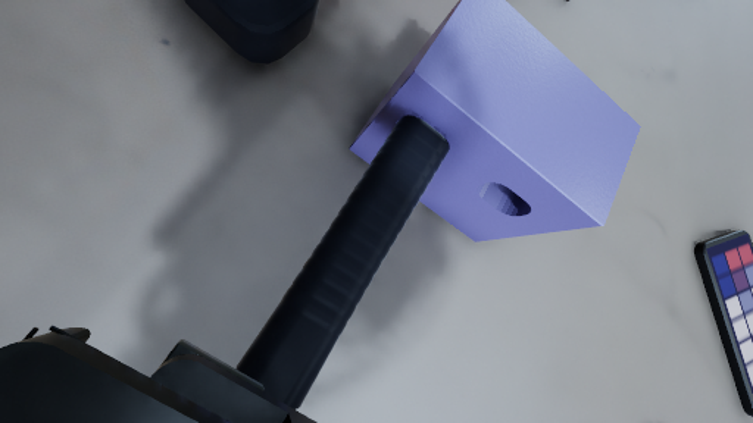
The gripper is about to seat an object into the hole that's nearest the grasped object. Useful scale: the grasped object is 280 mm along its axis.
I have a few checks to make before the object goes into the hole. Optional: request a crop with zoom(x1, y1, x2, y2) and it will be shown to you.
zoom(270, 10, 550, 290)
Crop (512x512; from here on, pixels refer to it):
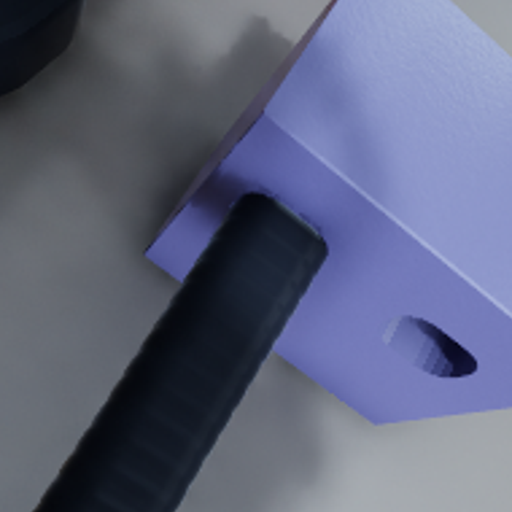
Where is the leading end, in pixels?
(281, 228)
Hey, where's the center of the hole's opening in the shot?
(277, 232)
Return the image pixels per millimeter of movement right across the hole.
3.6
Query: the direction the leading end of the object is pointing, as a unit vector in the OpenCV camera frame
[0.50, -0.80, 0.33]
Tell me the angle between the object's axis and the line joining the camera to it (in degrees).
57 degrees
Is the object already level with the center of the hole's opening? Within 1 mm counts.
yes
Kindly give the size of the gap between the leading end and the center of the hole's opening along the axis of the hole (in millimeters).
1 mm
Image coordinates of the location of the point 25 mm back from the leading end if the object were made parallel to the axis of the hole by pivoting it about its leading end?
(237, 299)
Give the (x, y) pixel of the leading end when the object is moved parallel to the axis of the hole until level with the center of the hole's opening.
(282, 226)
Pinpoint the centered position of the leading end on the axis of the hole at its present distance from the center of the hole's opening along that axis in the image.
(276, 233)
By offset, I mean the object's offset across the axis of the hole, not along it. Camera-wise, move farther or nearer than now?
Farther
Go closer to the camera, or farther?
Farther.
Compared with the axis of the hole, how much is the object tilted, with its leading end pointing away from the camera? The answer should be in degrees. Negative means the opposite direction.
+1
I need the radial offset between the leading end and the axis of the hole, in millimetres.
4 mm
